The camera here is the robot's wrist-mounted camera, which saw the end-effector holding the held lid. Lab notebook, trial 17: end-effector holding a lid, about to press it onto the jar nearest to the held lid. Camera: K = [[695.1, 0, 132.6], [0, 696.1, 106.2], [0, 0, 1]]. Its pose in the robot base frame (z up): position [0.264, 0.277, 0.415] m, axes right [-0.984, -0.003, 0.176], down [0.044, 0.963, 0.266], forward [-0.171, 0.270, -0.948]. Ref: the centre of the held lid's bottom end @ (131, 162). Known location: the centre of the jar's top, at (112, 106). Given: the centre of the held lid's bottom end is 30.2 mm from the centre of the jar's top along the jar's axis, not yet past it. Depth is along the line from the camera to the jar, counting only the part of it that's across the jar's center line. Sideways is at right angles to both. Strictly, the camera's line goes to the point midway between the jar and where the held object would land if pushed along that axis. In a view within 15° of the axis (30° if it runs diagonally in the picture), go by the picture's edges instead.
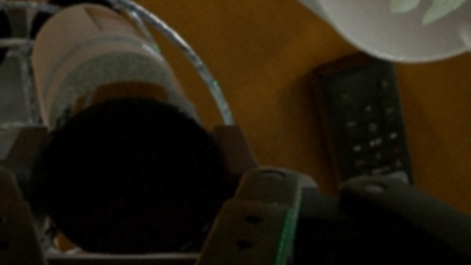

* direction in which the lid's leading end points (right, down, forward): [-0.02, -0.35, 0.93]
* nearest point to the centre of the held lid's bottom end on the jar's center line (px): (129, 137)
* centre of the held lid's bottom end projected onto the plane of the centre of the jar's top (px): (113, 128)

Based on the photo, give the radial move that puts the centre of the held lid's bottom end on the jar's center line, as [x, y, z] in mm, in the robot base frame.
[0.3, -6.9, 0.0]

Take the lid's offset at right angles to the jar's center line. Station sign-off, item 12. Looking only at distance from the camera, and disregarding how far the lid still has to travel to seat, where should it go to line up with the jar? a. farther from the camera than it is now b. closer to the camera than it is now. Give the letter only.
b

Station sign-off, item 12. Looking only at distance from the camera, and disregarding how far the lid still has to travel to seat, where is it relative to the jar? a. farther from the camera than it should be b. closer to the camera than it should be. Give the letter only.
a

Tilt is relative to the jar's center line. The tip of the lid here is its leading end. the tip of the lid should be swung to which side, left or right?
left

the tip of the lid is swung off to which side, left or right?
right

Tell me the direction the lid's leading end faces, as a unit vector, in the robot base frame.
[-0.16, -0.09, -0.98]
